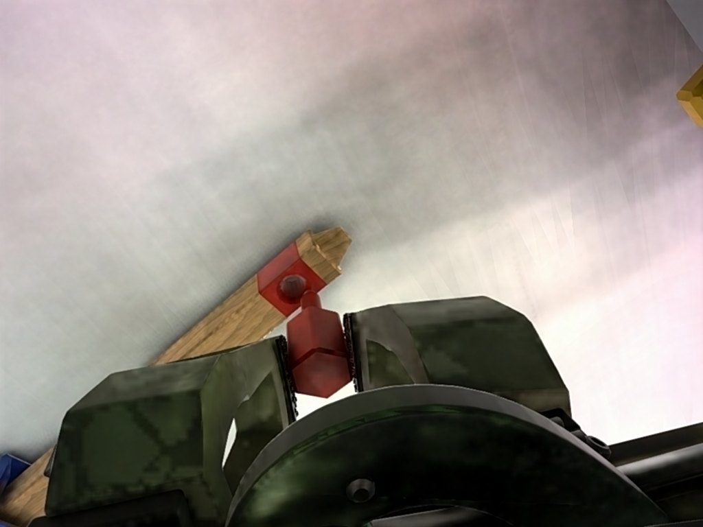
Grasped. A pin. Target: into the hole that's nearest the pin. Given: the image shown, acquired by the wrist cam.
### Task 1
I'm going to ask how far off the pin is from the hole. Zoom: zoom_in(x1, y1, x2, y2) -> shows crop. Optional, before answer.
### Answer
zoom_in(270, 260, 370, 360)
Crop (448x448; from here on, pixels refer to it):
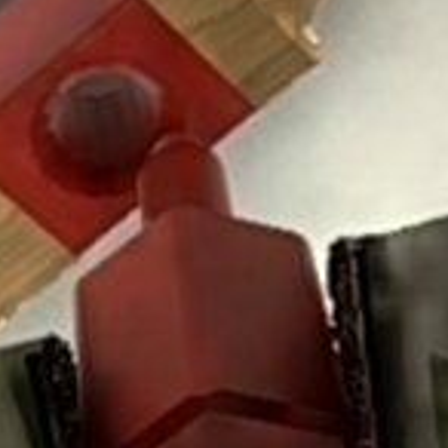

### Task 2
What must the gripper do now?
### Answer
Swing the pin's tail end 4 degrees right, pivoting on its leading end. Move the pin 5.0 mm left and 1.1 mm toward the camera. Then push it straight in.

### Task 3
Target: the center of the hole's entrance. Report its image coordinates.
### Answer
(108, 131)

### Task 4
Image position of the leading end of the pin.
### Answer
(177, 147)

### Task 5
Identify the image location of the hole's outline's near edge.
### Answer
(92, 70)

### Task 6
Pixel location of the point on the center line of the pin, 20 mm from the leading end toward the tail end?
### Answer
(198, 291)

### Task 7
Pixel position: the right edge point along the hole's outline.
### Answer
(178, 113)

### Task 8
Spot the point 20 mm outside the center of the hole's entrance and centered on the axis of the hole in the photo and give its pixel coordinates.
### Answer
(138, 266)

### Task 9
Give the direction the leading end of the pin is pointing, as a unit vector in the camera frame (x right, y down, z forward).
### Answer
[-0.16, -0.46, 0.87]

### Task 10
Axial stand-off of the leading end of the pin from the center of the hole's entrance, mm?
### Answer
3.3 mm

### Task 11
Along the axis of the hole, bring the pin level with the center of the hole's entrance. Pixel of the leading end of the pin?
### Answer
(171, 127)

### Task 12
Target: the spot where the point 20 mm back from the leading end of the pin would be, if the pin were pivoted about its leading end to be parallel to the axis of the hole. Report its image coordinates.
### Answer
(215, 286)
